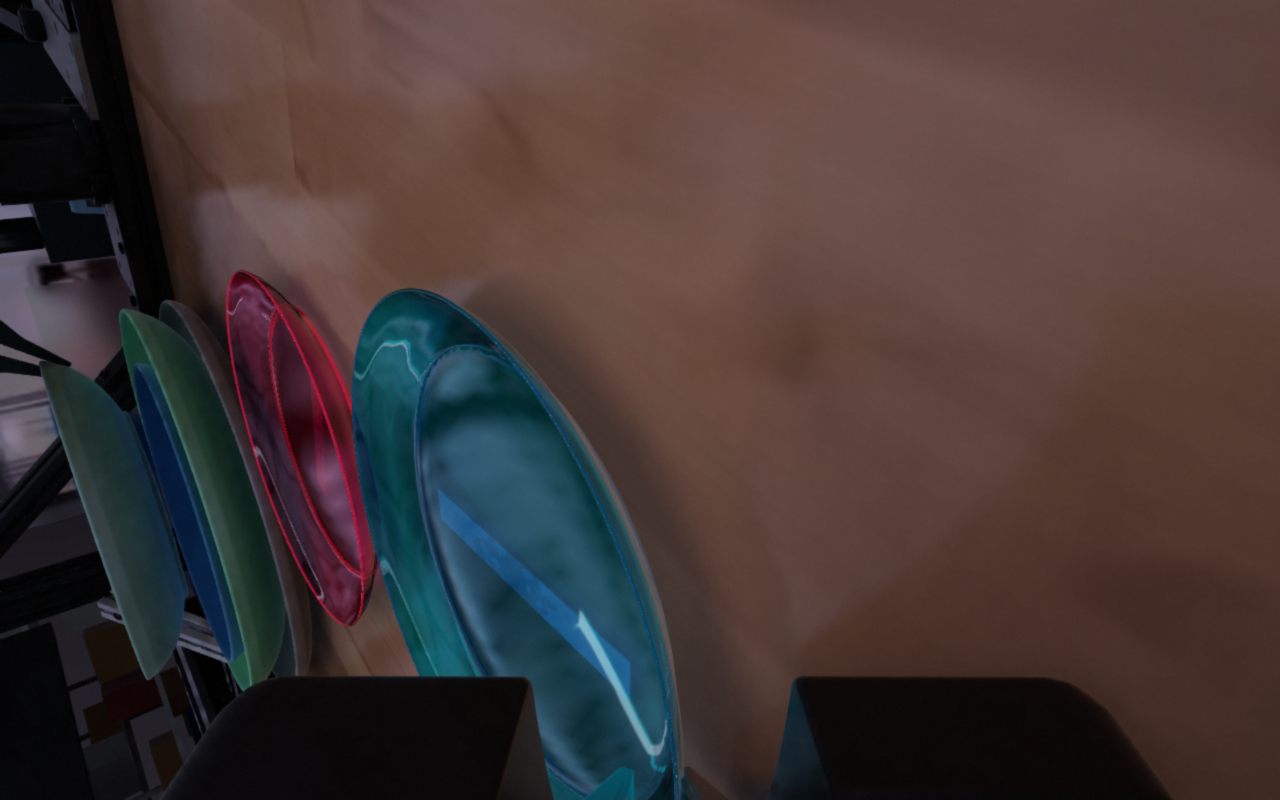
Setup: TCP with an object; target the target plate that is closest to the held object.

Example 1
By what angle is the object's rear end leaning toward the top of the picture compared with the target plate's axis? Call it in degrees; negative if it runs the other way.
-0.1
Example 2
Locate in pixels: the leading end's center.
(159, 503)
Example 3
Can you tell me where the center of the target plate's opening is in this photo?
(181, 514)
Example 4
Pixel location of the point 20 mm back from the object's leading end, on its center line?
(122, 514)
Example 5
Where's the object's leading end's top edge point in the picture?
(128, 411)
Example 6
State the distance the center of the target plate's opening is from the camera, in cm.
56.5 cm
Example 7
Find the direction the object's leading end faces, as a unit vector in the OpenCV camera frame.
[0.77, -0.26, 0.58]
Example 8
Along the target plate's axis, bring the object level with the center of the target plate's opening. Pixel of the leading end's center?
(177, 498)
